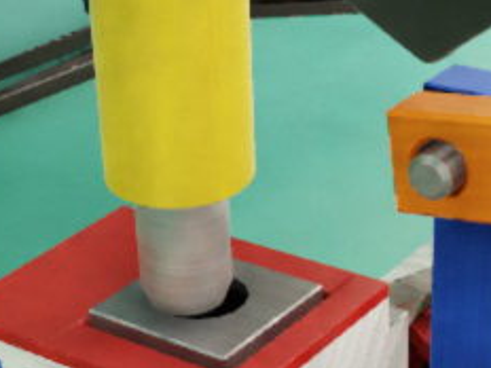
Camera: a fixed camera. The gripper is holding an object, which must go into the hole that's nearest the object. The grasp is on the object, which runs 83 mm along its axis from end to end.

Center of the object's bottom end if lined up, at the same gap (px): (200, 287)
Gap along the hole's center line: 1 mm
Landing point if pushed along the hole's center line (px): (187, 302)
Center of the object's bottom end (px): (187, 295)
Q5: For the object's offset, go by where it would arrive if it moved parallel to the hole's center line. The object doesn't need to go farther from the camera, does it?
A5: Yes, it does.
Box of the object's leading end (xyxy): [145, 273, 228, 317]
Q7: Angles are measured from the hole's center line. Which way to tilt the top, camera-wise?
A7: Away from the camera.
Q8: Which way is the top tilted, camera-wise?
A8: Toward the camera.
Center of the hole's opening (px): (200, 295)
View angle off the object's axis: 58 degrees
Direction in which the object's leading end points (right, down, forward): [0.09, 0.87, 0.48]
